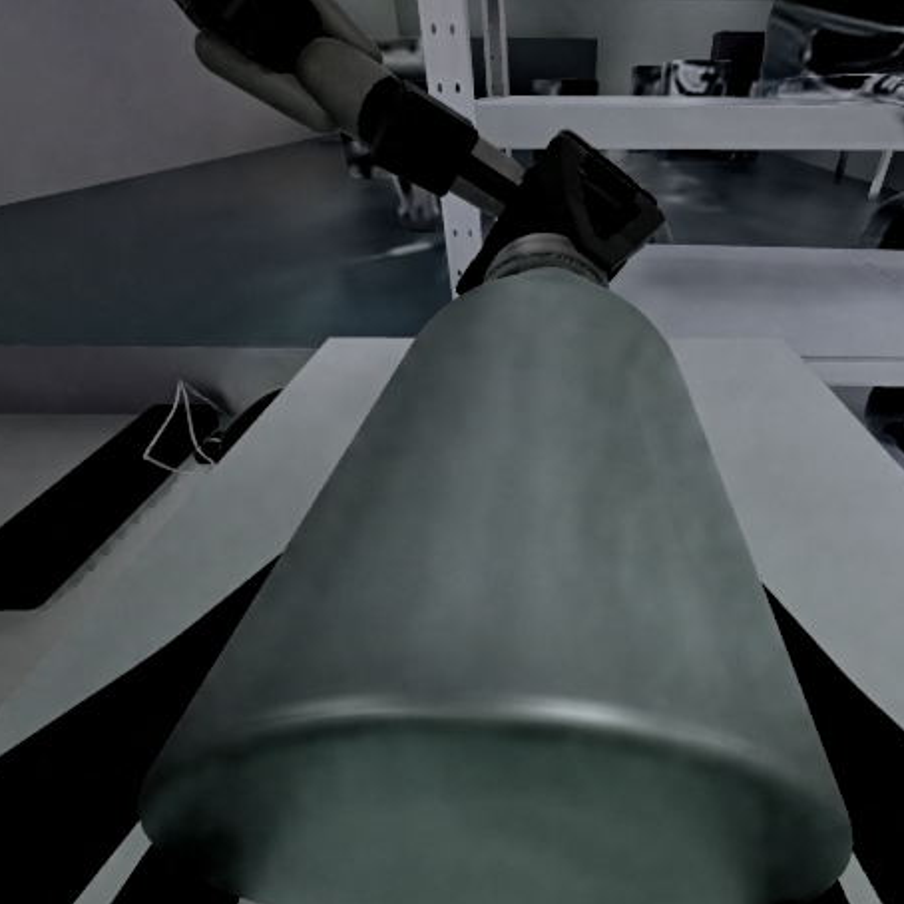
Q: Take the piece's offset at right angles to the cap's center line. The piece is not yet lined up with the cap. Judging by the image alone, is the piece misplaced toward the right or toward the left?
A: Toward the right
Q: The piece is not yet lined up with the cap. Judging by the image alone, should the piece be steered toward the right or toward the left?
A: Toward the left
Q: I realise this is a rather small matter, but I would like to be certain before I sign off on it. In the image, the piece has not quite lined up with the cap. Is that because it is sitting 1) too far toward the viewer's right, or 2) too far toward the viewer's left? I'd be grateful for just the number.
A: 1
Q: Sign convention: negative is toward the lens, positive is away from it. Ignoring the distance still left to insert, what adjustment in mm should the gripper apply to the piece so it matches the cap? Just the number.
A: 2.8
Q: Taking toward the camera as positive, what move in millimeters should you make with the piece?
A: -2.8 mm
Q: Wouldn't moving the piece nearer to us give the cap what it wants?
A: No
